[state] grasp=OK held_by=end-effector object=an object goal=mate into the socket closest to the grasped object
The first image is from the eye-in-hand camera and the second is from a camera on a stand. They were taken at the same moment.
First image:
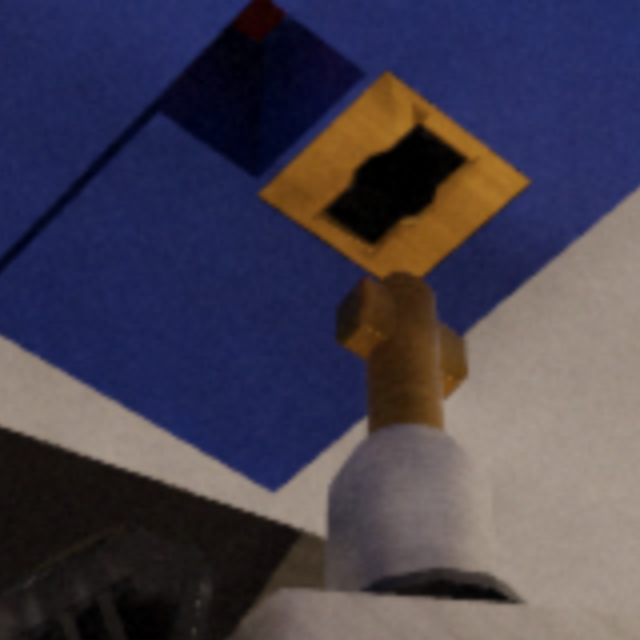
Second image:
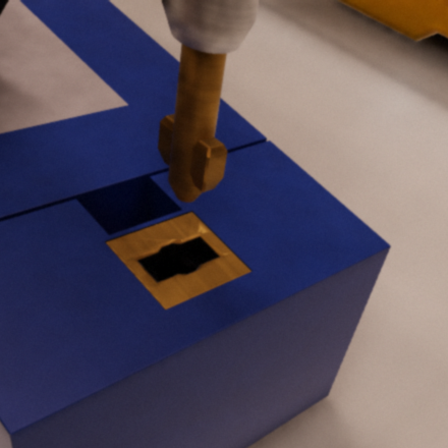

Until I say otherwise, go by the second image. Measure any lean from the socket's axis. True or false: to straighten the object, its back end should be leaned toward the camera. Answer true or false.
true
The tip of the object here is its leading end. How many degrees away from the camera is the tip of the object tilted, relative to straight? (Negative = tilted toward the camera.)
-5°
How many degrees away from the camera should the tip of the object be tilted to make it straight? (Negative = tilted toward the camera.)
5°
